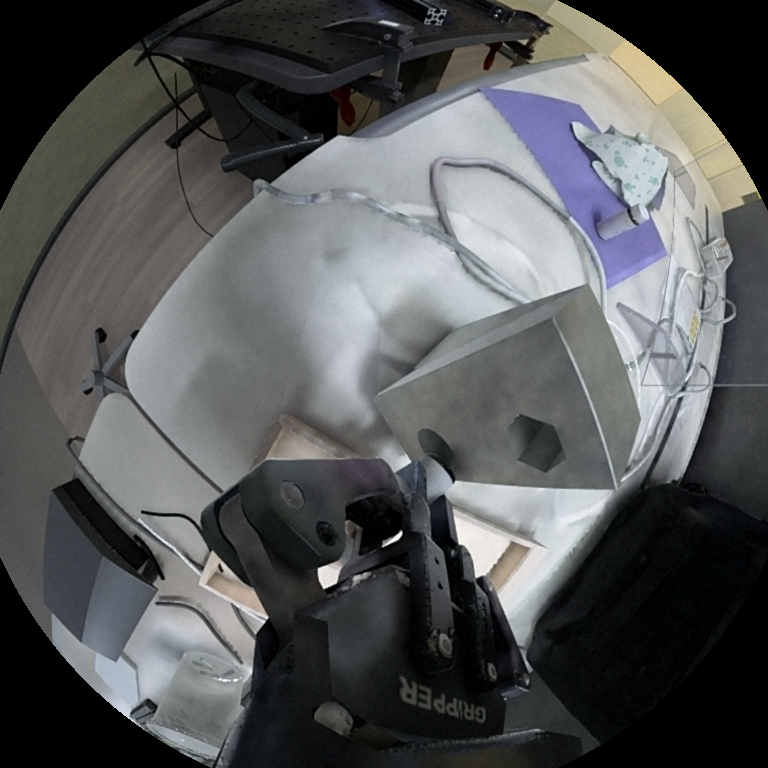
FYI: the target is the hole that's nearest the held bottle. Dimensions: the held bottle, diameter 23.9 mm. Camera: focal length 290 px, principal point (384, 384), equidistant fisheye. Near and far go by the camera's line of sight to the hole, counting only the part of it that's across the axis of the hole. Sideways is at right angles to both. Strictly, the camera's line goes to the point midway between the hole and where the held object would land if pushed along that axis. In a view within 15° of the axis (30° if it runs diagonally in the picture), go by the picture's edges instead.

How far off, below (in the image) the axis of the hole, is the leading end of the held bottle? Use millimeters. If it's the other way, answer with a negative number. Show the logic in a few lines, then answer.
Leading end at (442, 466), hole at (435, 449)
Gap along the axis ≈ 3.3 mm
Pushed straight in, it lands at (446, 463)
Its miss has a component of 17.1 px down in the image
Scale that way ≈ 1.71 px/mm
Offset = 17.1 / 1.71 = 10.0 mm
=> 10.0
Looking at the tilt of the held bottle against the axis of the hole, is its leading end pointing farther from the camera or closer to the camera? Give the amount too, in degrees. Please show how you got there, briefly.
If it were straight, the held bottle would be seen about 64° from end-on
It's seen about 74° from end-on
Its rear end leans 74 - 64 = 10° farther from the camera, so its leading end points closer to the camera
=> Closer, 10°
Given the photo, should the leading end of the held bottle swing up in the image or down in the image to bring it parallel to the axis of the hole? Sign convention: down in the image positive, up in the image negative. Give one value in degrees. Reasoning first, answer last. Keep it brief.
Leading end at (442, 466)
50 mm back along its center line: (375, 525)
If it were straight, that would be at (375, 523)
The difference has a component of 2.4 px down in the image
At about 1.87 px/mm, that's 2.4 / 1.87 = 1.3 mm
Its rear end leans asin(1.3 / 50) = 1° that way, so its leading end points up in the image
=> 1
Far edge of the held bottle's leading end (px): (437, 469)
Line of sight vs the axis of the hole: 63°
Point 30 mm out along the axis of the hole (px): (397, 481)
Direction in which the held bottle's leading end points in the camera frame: [0.76, -0.57, 0.31]
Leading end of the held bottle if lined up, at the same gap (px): (431, 452)
